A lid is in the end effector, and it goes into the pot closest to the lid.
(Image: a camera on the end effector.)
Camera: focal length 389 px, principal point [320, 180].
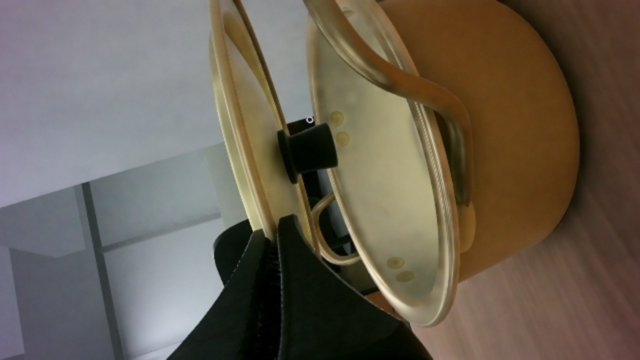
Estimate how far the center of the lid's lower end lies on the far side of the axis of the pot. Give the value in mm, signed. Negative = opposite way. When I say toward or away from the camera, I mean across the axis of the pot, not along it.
-1.2
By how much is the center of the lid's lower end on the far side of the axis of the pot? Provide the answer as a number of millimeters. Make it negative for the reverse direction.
-1.2
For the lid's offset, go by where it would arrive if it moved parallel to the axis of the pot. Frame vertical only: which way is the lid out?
Toward the top
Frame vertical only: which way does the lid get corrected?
Toward the bottom
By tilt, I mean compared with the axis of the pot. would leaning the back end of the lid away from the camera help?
no
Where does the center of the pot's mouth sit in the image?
[356, 160]
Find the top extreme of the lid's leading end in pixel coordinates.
[329, 120]
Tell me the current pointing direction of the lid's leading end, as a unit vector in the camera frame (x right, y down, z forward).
[0.96, -0.27, -0.03]
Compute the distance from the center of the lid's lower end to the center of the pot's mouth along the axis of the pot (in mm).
8.3 mm
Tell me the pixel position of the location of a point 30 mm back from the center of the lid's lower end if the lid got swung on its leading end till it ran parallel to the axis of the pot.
[276, 158]
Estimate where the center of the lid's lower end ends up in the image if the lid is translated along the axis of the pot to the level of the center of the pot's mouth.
[350, 138]
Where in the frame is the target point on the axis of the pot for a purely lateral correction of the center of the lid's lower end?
[341, 165]
